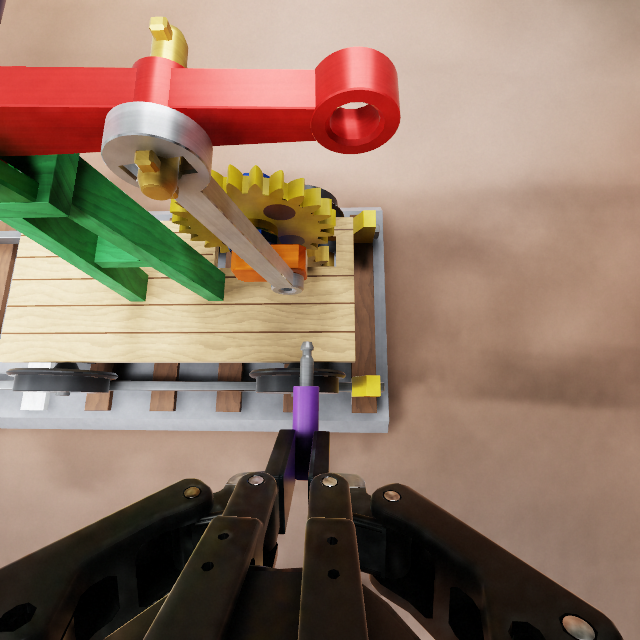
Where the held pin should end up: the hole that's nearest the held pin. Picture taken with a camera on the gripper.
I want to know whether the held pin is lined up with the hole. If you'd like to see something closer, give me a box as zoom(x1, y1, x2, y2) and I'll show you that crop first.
zoom(220, 250, 390, 420)
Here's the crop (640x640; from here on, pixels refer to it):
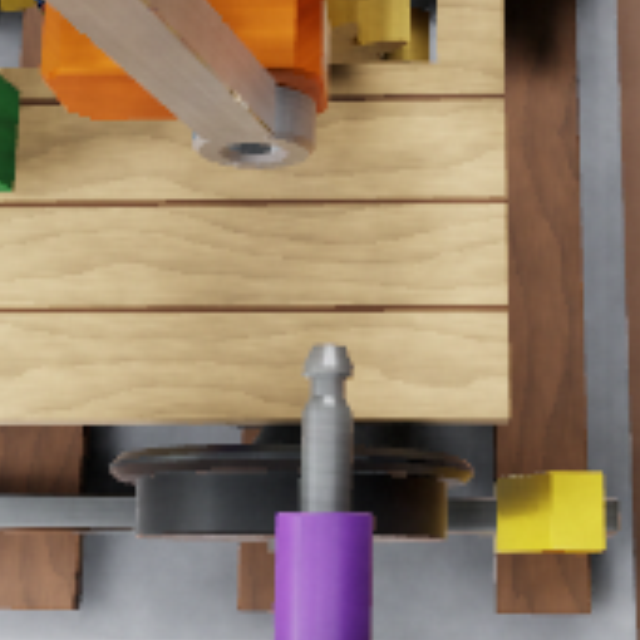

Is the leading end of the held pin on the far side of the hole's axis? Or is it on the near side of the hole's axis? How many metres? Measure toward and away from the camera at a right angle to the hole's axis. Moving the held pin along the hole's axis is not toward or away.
Far side, 0.0019 m
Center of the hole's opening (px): [253, 152]
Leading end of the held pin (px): [328, 346]
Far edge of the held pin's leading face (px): [328, 348]
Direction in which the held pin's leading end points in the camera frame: [0.01, -0.98, 0.19]
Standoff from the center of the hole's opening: 0.0233 m
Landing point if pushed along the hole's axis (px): [330, 158]
